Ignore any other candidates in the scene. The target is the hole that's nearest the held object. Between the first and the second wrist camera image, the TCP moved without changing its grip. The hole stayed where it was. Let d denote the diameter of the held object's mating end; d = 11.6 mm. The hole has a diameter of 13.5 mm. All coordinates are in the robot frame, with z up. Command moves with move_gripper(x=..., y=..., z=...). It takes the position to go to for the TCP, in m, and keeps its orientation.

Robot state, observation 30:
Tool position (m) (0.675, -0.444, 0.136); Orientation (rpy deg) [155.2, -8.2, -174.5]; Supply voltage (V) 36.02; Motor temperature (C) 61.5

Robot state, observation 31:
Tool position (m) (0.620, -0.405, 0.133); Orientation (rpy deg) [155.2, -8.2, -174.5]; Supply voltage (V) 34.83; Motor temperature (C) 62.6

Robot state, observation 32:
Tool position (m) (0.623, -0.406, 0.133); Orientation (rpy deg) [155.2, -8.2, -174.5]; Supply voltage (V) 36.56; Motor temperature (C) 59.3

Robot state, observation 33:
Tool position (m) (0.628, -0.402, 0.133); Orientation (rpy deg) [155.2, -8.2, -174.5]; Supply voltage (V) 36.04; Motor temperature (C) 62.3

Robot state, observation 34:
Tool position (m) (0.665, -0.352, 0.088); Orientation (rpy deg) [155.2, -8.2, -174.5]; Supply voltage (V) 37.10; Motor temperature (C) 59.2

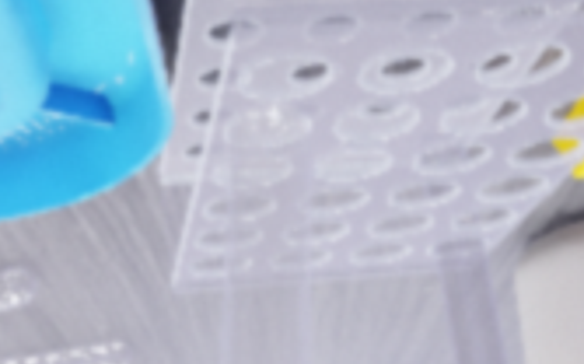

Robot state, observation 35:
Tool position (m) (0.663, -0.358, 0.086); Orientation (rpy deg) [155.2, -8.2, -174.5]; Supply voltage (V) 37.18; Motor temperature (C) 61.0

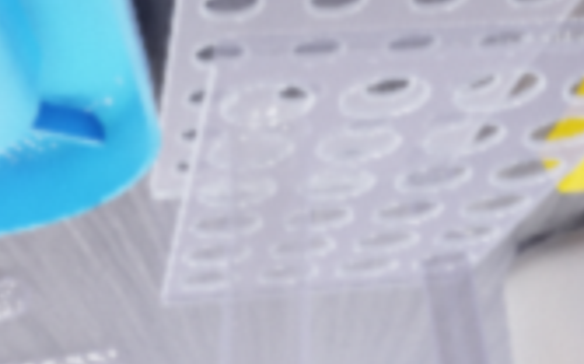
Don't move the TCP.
move_gripper(x=0.663, y=-0.358, z=0.086)
